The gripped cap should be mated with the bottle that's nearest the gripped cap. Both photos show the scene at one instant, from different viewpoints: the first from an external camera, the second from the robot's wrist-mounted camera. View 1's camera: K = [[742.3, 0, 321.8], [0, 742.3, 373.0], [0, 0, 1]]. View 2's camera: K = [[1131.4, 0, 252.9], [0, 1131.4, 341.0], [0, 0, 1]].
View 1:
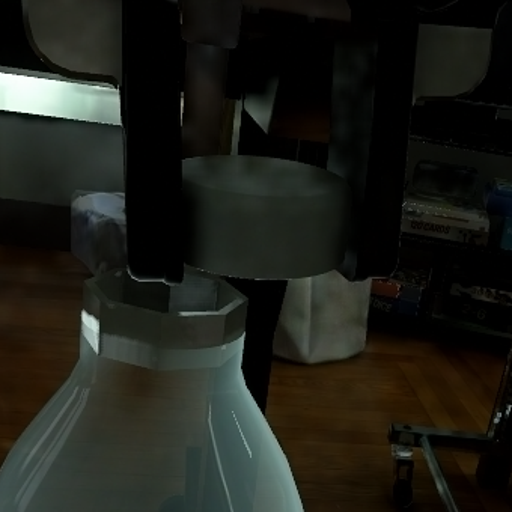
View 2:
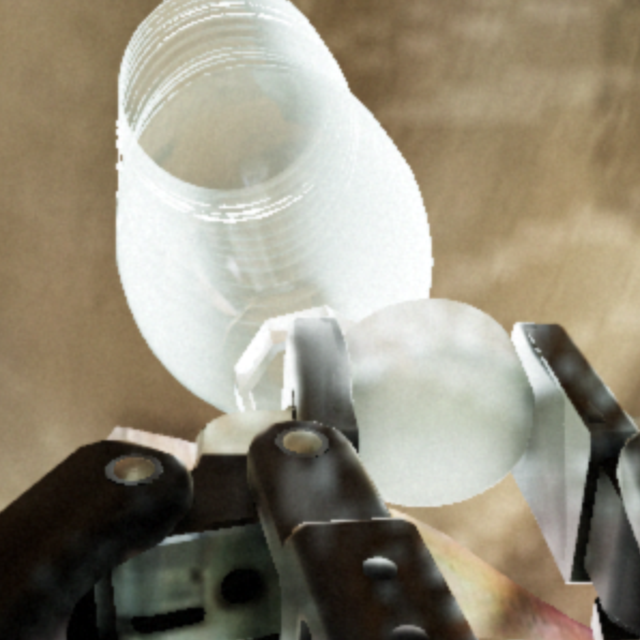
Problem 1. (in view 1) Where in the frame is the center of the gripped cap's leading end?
(255, 247)
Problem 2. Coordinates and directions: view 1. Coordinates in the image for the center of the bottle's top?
(167, 289)
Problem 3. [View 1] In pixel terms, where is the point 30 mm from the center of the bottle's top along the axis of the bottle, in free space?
(181, 81)
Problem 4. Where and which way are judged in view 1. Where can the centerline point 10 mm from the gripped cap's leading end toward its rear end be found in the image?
(259, 186)
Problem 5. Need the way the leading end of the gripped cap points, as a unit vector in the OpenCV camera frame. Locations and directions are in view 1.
[-0.10, 0.88, 0.46]
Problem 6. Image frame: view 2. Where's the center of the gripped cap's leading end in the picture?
(420, 383)
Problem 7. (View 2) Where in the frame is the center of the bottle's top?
(318, 400)
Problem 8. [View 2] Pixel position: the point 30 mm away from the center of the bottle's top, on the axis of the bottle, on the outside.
(351, 515)
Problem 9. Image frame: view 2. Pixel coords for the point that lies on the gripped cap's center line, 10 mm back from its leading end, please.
(431, 423)
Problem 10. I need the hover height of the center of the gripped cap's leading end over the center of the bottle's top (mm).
6.1
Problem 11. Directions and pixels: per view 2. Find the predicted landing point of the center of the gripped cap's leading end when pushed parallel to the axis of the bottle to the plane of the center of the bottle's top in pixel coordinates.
(411, 364)
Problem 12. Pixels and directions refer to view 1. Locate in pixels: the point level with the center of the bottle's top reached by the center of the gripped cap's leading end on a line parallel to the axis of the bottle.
(251, 283)
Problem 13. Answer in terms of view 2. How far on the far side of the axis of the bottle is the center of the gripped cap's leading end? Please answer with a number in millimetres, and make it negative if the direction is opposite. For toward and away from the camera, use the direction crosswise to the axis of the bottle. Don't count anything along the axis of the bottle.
-0.5
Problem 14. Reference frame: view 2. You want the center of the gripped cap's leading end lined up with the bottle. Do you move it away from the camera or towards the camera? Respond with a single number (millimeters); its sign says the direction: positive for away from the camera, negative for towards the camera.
0.5
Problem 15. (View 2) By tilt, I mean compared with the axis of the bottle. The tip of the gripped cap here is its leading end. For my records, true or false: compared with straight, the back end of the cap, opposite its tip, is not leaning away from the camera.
False
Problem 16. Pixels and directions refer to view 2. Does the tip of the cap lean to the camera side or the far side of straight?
It leans to the camera side, by 3°.
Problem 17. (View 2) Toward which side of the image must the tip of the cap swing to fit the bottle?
Left
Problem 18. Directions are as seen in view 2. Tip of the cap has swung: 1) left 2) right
2
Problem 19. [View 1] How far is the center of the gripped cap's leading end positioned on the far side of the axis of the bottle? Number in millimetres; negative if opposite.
8.1
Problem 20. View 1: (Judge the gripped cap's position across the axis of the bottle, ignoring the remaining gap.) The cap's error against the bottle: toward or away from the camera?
Away
